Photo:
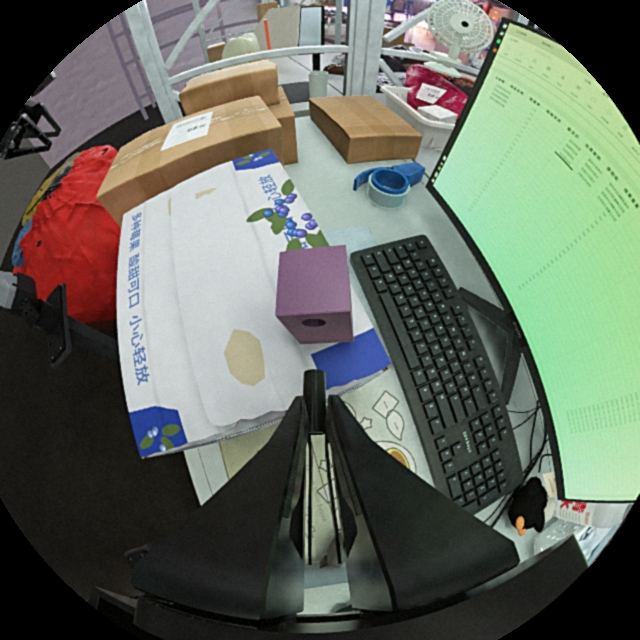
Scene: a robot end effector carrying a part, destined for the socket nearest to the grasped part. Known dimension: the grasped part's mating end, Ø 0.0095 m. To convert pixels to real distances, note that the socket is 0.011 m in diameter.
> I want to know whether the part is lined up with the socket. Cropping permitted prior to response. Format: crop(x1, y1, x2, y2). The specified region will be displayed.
crop(210, 270, 430, 490)
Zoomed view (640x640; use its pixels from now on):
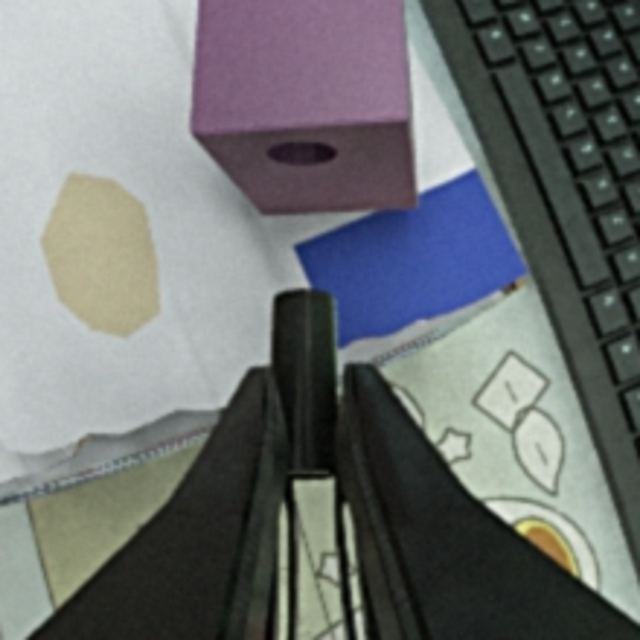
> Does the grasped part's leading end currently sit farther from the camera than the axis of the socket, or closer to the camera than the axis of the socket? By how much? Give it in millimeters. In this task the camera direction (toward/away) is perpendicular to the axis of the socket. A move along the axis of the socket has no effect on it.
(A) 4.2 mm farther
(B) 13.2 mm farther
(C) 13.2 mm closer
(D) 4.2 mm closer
D
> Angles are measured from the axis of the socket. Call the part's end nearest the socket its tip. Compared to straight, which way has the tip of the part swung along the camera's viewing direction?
Away from the camera
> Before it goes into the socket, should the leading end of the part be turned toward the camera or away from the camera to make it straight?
toward
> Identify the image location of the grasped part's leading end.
(303, 299)
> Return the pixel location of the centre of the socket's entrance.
(302, 153)
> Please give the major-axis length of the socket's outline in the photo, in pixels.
71
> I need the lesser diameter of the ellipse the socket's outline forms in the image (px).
24
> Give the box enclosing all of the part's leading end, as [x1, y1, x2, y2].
[271, 288, 335, 310]
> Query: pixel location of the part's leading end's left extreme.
(271, 299)
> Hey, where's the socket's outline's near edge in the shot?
(302, 141)
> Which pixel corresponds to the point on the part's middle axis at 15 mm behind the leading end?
(303, 401)
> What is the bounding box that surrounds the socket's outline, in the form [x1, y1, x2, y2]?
[266, 141, 337, 165]
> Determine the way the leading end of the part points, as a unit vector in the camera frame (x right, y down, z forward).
[-0.01, -0.84, 0.54]
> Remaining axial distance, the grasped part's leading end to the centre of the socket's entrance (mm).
23.6 mm
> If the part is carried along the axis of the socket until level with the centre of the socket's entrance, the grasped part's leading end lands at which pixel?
(302, 144)
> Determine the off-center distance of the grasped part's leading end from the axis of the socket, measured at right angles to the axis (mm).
4.2
